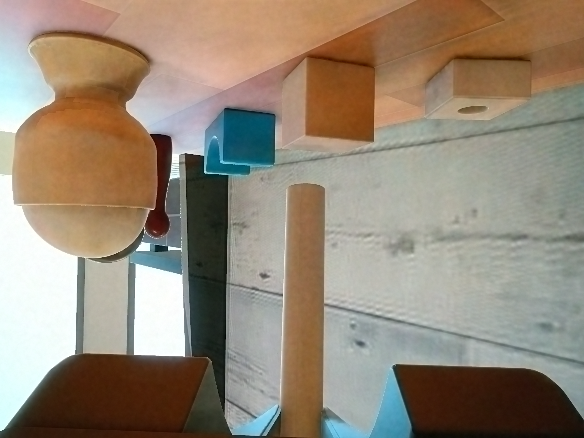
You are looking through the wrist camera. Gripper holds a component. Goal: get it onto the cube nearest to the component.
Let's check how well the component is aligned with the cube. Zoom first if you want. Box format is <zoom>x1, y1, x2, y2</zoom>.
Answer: <zoom>160, 90, 460, 390</zoom>
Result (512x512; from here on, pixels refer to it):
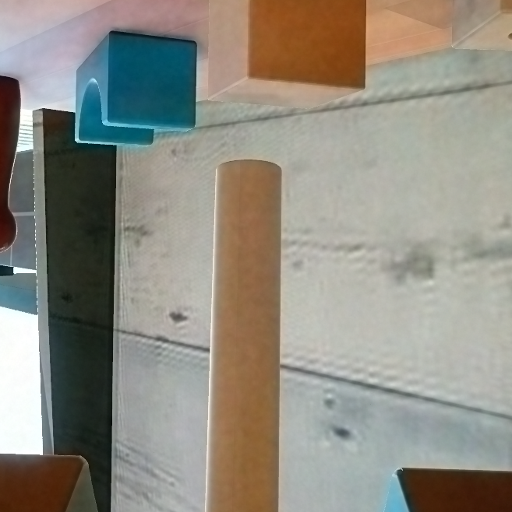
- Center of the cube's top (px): x=282, y=95
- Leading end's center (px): x=248, y=168
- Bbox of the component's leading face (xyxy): [215, 158, 281, 177]
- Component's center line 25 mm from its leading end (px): x=247, y=274
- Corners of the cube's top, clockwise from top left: x=206, y=100, x=248, y=78, x=367, y=89, x=310, y=109
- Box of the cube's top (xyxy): [206, 78, 367, 109]
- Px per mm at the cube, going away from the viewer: 0.8
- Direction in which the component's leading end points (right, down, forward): [0.02, -0.98, 0.21]
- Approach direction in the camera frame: [0.02, -1.00, 0.02]
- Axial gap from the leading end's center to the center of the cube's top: 18 mm
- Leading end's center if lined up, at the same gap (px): x=281, y=170
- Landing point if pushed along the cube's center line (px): x=250, y=91
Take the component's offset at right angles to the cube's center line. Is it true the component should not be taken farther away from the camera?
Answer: No
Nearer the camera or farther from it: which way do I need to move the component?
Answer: Farther from it.
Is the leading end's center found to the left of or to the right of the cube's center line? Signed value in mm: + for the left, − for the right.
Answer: 8
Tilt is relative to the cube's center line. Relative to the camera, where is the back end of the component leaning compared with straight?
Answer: Toward the camera
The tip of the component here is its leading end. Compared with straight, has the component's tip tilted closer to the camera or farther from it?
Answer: Farther from the camera.
